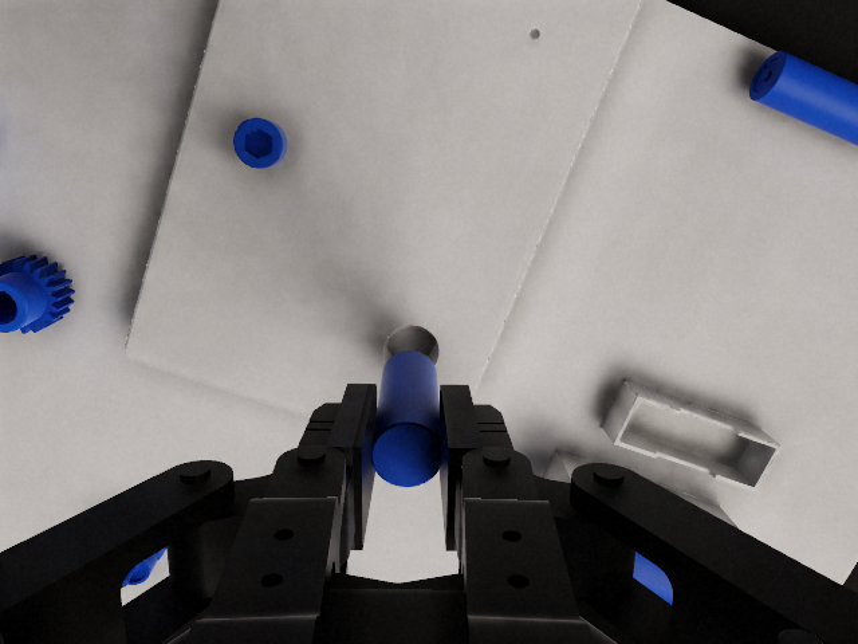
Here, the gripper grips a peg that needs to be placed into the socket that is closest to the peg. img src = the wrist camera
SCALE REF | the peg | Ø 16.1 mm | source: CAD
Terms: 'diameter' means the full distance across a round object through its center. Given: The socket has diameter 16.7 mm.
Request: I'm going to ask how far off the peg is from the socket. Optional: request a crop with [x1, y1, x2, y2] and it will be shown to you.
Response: [320, 260, 550, 490]
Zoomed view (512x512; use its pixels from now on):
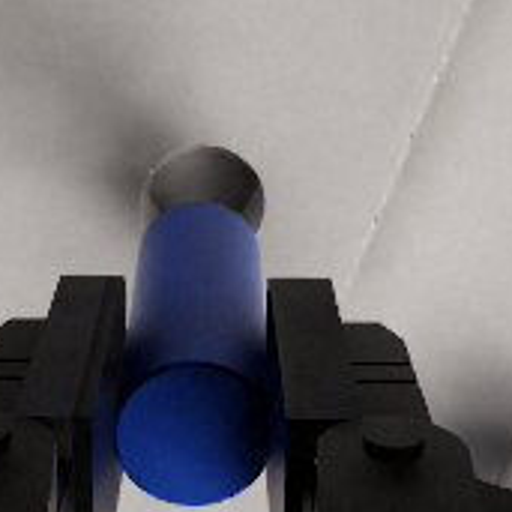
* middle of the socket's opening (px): (203, 204)
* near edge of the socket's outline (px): (199, 145)
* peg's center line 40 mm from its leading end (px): (194, 395)
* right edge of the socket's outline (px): (264, 200)
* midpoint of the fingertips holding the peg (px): (194, 387)
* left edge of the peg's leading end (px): (138, 260)
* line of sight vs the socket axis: 19 degrees
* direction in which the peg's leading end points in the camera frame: [-0.02, -0.28, 0.96]
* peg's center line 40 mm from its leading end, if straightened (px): (206, 394)
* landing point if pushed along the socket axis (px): (198, 230)
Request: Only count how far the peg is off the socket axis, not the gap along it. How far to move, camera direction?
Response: 3.9 mm toward the camera.
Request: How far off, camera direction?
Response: 3.9 mm too far from the camera.
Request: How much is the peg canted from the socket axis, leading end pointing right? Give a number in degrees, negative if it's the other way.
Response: +2
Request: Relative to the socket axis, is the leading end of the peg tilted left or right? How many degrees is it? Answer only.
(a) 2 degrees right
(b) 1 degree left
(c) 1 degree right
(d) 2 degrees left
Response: a
